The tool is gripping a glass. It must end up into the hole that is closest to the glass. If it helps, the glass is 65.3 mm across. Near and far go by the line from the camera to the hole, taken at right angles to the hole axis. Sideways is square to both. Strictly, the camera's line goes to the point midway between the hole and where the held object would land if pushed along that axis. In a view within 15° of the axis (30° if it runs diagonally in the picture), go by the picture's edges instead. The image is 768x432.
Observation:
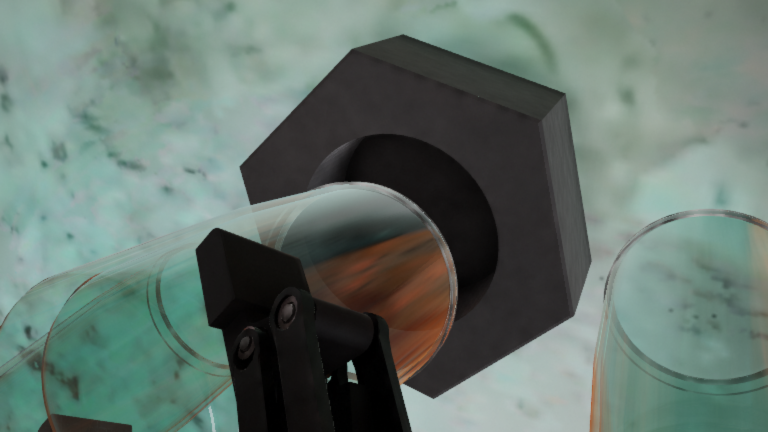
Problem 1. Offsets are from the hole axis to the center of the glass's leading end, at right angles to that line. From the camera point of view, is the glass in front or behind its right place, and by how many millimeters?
Behind, 15 mm

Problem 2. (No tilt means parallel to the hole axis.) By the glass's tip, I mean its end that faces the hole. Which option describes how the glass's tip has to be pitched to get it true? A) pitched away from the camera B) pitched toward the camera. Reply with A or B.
B

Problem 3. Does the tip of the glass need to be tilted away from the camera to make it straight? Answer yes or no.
no

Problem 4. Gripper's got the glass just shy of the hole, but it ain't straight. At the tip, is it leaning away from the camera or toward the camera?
Away

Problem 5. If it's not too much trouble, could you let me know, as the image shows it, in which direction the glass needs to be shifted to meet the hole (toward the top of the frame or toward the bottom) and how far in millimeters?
Toward the top of the frame, 3 mm

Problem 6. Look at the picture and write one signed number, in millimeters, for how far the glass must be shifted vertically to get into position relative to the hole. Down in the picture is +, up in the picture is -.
-3 mm

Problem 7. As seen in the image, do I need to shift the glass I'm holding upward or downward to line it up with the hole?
upward

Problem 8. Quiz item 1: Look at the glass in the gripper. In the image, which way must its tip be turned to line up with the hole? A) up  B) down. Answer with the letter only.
A

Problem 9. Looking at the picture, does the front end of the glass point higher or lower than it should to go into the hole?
lower
